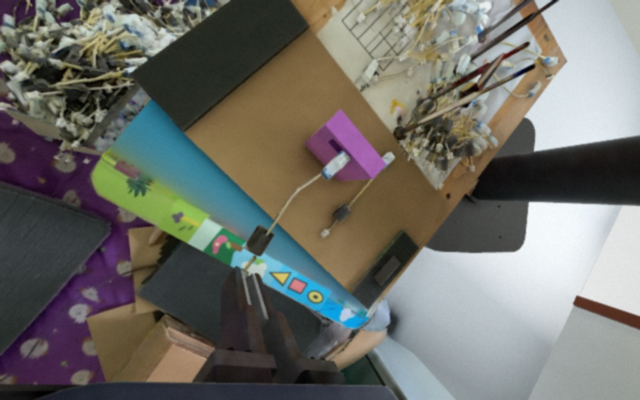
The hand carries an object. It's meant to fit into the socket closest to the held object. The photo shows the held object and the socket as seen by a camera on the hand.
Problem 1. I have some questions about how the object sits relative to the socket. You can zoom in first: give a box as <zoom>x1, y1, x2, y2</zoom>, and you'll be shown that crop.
<zoom>310, 120, 410, 220</zoom>
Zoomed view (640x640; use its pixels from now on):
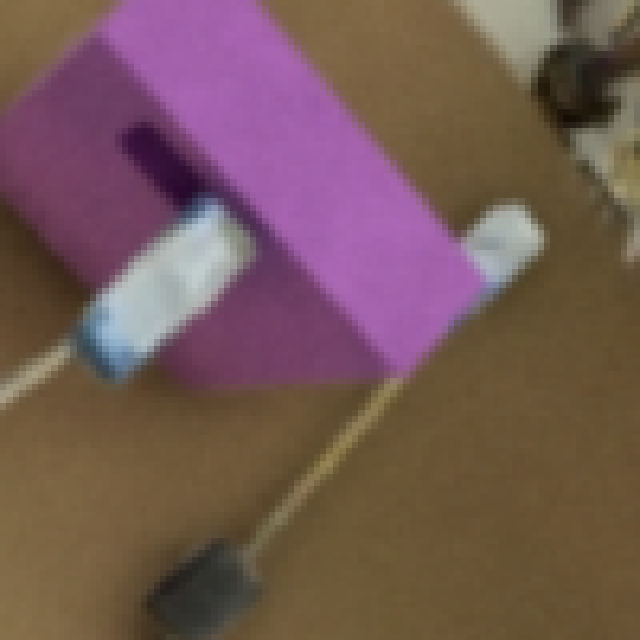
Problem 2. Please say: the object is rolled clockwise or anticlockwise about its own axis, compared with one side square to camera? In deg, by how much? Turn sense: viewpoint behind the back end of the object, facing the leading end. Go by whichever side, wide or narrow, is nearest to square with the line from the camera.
Unclear from this view: probably between 33° clockwise and 4° anticlockwise. I'd look again from closer, or from another side.
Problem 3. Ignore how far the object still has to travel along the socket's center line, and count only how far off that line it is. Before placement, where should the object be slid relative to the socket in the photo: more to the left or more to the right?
It should be slid more to the left.
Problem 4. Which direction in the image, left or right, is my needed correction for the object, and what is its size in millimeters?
Left, 11.1 mm
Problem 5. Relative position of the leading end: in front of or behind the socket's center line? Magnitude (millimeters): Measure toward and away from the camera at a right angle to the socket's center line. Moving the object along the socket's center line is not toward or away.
Unclear from this view: somewhere between 12.0 mm in front and 2.0 mm in front. I'd look again from closer, or from another side.
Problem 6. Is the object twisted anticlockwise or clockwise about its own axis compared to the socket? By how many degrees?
Can't tell exactly from this view: probably between 23° clockwise and 14° anticlockwise. I'd look again from closer, or from another side.
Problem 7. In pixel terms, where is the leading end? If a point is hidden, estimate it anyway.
(223, 226)
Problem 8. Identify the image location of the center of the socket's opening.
(169, 173)
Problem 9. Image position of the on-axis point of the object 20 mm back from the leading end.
(135, 323)
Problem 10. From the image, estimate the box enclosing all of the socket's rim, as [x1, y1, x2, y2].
[113, 117, 229, 224]
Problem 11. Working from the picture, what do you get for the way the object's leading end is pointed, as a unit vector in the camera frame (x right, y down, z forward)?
[0.66, -0.74, 0.16]
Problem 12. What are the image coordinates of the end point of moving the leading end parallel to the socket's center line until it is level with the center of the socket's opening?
(232, 216)
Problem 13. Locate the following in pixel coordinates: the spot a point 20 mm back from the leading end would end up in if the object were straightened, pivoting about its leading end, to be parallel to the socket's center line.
(134, 323)
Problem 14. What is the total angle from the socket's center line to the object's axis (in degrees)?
1
